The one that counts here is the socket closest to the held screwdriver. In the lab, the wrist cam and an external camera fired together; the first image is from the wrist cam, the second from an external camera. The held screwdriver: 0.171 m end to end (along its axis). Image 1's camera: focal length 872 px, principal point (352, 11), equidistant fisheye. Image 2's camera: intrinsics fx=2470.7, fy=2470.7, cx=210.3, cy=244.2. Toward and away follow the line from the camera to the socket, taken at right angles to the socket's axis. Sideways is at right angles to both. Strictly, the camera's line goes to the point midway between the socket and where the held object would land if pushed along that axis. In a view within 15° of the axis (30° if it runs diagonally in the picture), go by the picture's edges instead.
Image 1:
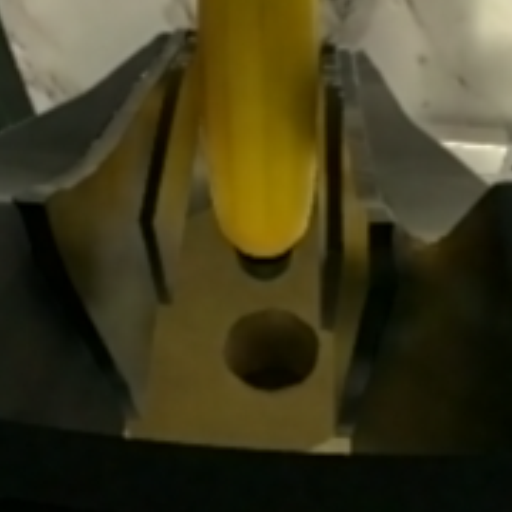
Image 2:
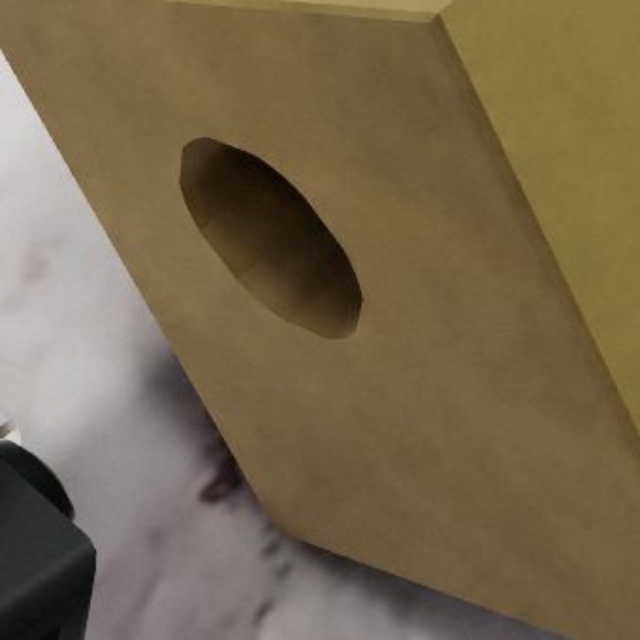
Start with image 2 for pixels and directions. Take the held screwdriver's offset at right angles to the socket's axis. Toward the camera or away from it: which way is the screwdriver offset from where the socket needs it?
Away

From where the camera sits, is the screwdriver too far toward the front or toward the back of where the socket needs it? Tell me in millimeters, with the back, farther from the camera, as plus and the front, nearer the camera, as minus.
+2.5 mm

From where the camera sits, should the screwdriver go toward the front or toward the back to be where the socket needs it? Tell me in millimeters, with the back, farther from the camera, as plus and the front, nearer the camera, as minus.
-2.5 mm

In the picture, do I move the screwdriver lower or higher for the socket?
Move it higher in the picture.

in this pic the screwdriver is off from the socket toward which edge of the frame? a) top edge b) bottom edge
b
